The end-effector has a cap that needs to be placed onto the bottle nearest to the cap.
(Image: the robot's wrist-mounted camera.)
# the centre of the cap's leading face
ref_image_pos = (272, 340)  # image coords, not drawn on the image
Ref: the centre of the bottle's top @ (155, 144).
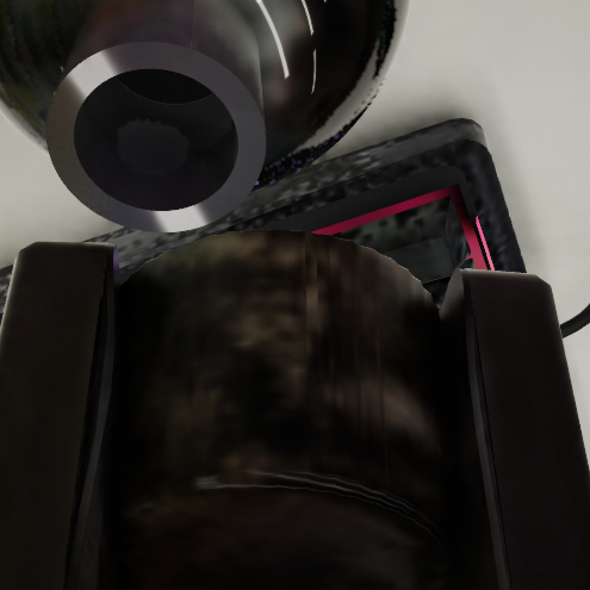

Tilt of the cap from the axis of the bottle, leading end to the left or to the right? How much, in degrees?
Left, 1 deg

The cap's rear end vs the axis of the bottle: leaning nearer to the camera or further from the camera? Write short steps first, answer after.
Leading end at (272, 340)
20 mm back along its center line: (269, 570)
If it were straight, that would be at (270, 537)
The difference has a component of 37.4 px further from the camera
At about 9.22 px/mm, that's 37.4 / 9.22 = 4.1 mm
Its rear end leans asin(4.1 / 20) = 12° that way, so its leading end points nearer to the camera
=> Further

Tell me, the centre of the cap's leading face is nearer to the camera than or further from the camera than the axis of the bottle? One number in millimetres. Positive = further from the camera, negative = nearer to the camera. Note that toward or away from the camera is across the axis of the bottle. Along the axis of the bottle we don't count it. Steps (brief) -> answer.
Leading end at (272, 340), bottle at (155, 144)
Gap along the axis ≈ 30.4 mm
Pushed straight on, it lands at (274, 142)
Its miss has a component of 12.9 px nearer to the camera
Scale that way ≈ 8.66 px/mm
Offset = 12.9 / 8.66 = 1.5 mm
=> -1.5

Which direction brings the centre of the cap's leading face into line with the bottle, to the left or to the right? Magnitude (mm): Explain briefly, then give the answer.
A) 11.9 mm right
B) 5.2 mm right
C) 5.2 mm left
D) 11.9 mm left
Leading end at (272, 340), bottle at (155, 144)
Gap along the axis ≈ 30.4 mm
Pushed straight on, it lands at (274, 142)
Its miss has a component of 117.9 px to the right
Scale that way ≈ 9.92 px/mm
Offset = 117.9 / 9.92 = 11.9 mm
=> D
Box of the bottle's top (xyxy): [46, 41, 266, 232]
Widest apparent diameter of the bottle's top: 221 px
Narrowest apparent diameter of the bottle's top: 189 px
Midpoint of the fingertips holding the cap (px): (274, 326)
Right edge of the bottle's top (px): (265, 154)
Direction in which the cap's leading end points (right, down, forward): [0.02, -0.81, 0.59]
